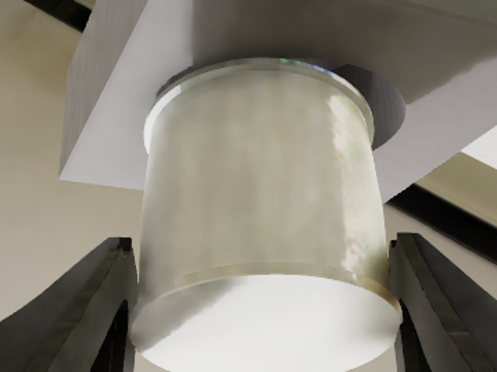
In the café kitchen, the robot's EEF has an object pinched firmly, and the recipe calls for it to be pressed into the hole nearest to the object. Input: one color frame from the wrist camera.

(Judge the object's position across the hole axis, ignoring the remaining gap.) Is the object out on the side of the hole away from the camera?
No

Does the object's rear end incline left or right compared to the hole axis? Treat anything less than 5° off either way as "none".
none

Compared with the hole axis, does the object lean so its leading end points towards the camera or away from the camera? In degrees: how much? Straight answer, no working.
10° away

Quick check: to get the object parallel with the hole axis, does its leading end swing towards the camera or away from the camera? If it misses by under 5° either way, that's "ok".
Towards

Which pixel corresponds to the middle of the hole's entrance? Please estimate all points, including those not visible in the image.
(285, 123)

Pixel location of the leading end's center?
(259, 133)

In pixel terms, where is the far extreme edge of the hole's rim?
(286, 173)

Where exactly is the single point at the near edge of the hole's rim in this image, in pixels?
(284, 58)

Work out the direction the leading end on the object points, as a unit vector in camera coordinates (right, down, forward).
[-0.03, -0.79, 0.62]

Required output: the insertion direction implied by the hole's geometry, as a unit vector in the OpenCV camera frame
[-0.05, -0.88, 0.47]

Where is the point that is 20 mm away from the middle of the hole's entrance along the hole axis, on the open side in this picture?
(291, 207)

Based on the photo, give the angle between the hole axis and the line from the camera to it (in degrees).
62

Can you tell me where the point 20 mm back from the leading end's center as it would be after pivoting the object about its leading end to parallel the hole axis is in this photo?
(263, 221)

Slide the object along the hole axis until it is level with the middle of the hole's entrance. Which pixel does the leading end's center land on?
(258, 115)
